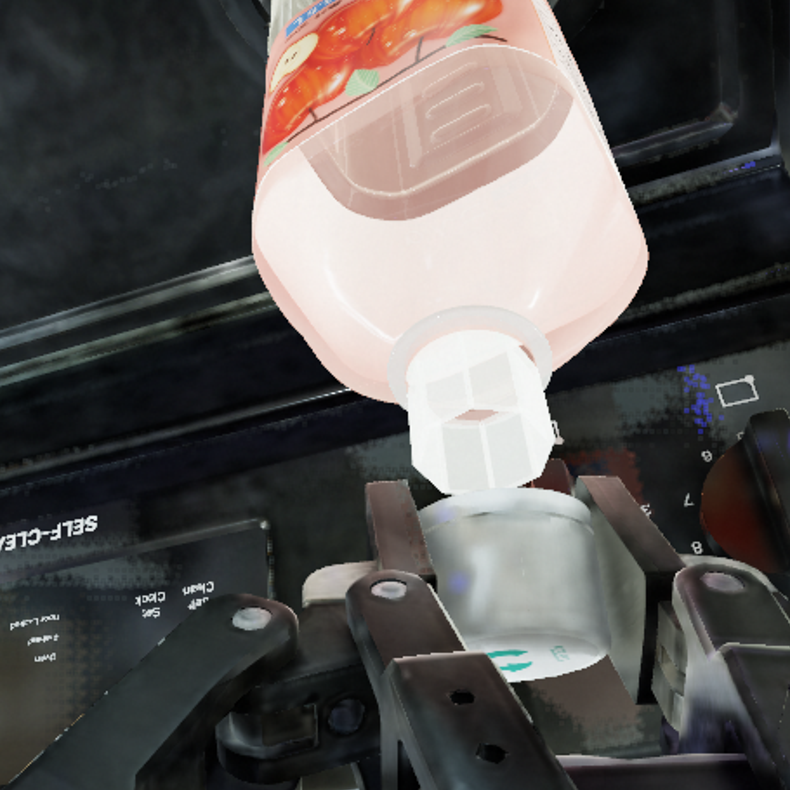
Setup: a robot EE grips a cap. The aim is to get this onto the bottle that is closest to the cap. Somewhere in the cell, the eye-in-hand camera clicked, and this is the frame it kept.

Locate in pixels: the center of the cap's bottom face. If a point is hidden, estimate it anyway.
(496, 524)

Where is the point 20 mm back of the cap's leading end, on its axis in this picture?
(513, 639)

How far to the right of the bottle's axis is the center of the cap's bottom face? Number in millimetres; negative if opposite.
0.4

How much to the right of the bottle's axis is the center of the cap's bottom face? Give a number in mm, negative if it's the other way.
0.4

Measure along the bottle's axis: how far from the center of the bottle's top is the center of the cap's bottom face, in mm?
17.0 mm

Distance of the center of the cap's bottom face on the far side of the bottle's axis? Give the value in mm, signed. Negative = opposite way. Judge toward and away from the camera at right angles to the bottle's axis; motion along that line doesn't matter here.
-0.3

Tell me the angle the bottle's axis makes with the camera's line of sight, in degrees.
48°

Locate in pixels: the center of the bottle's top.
(482, 452)

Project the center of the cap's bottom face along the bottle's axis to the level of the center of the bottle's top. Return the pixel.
(484, 451)

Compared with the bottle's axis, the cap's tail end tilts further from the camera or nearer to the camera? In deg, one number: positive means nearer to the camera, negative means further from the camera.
-15

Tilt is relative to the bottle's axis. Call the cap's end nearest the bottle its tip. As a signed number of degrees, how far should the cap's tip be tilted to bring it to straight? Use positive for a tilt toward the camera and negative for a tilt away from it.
-15°
